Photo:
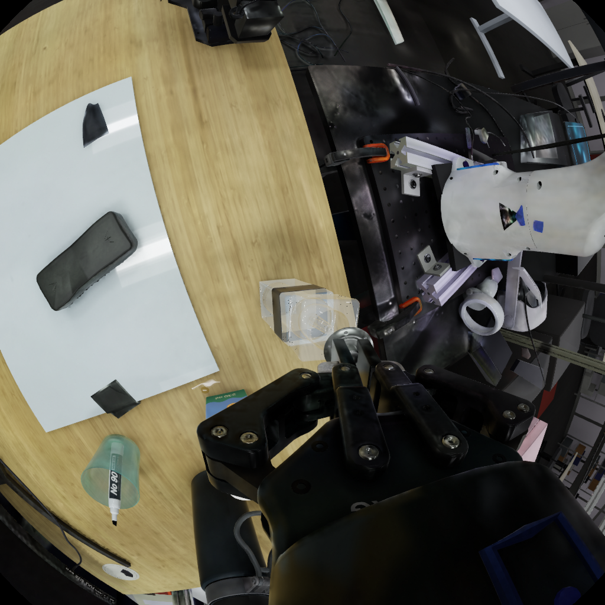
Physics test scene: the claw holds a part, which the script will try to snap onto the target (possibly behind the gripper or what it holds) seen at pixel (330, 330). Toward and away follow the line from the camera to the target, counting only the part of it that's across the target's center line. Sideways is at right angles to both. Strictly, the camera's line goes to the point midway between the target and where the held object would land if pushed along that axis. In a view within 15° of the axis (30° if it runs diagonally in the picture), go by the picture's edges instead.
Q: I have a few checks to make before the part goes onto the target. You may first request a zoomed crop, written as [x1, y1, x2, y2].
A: [280, 260, 420, 400]
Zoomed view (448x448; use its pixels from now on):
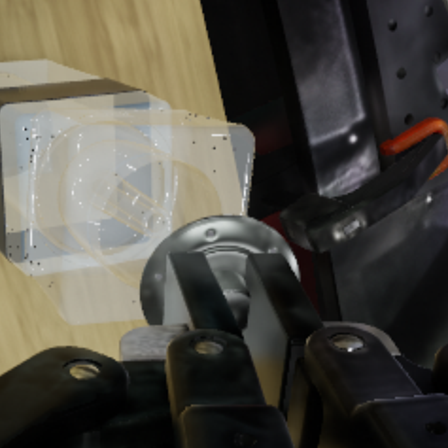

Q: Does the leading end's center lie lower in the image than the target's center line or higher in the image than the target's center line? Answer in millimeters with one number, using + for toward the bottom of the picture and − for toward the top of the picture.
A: 4.2

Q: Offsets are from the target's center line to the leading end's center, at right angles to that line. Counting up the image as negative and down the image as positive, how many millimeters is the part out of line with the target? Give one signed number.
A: +4.2 mm

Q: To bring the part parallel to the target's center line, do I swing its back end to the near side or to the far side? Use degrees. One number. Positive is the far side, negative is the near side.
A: 11

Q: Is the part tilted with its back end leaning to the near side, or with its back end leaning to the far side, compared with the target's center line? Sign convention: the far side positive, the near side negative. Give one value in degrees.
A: -11

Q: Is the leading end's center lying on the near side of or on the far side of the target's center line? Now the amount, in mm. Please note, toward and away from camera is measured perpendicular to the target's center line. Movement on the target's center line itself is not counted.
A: 1.6 mm to the near side

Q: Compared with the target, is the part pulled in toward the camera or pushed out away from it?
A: Pulled in

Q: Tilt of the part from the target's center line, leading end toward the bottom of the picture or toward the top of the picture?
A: up

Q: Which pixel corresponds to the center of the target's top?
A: (162, 227)

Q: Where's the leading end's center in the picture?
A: (220, 288)

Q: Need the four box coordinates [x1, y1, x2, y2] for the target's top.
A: [61, 126, 258, 328]

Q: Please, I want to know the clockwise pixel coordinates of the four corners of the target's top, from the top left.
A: (74, 126), (258, 127), (238, 312), (61, 328)

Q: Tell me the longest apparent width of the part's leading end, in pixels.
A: 162

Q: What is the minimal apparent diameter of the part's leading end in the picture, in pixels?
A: 139

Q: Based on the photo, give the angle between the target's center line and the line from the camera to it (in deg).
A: 30

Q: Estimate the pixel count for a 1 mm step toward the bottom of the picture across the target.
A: 4.4

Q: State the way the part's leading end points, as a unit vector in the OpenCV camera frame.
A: [0.00, -0.32, 0.95]

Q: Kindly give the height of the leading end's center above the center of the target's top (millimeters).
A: 34.5

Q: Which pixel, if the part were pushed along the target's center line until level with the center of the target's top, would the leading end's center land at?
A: (147, 238)

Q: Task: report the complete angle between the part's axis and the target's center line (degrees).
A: 21
